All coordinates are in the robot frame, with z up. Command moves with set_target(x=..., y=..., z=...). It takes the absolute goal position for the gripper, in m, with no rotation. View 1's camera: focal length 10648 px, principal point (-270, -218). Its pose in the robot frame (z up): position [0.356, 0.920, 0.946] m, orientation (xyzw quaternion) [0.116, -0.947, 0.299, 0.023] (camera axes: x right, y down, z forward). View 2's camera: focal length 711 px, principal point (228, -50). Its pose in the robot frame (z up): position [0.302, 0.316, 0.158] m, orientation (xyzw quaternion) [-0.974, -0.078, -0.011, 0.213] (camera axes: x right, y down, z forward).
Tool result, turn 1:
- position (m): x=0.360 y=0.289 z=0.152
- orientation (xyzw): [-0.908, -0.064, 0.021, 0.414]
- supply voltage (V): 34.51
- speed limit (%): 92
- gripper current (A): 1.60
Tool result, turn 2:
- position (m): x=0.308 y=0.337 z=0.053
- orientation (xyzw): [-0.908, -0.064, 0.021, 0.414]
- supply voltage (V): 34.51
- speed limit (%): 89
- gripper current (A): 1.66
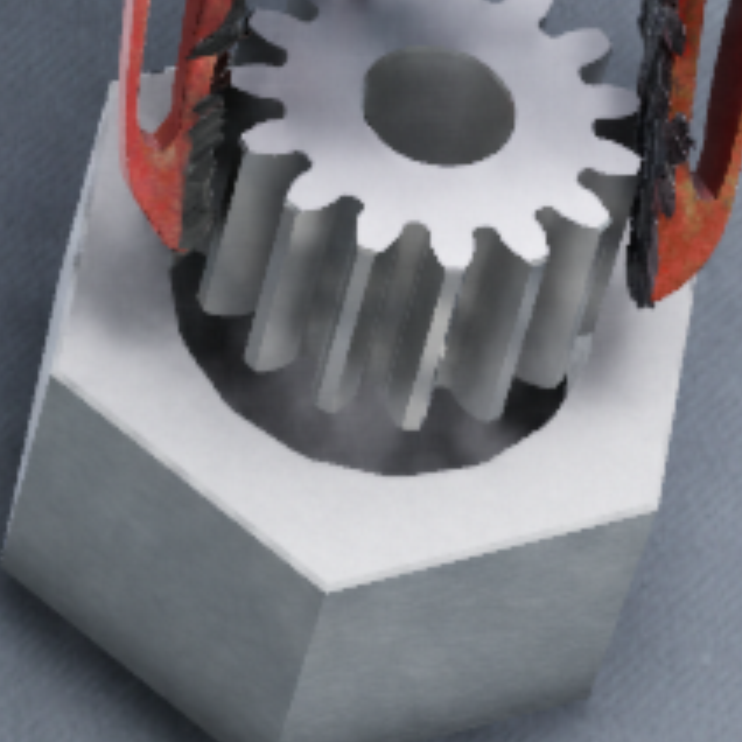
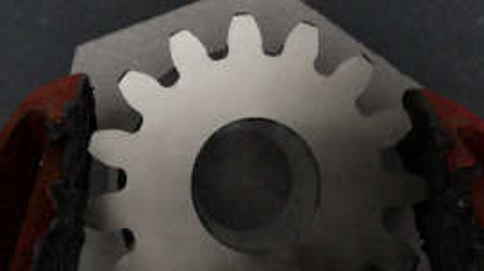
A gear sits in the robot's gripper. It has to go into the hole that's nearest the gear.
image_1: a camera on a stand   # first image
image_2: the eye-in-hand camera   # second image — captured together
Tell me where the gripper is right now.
x=0.308 y=0.337 z=0.053

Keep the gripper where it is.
set_target(x=0.308, y=0.337, z=0.053)

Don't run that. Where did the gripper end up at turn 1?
x=0.360 y=0.289 z=0.152

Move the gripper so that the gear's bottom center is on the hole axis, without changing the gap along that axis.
set_target(x=0.308, y=0.337, z=0.053)
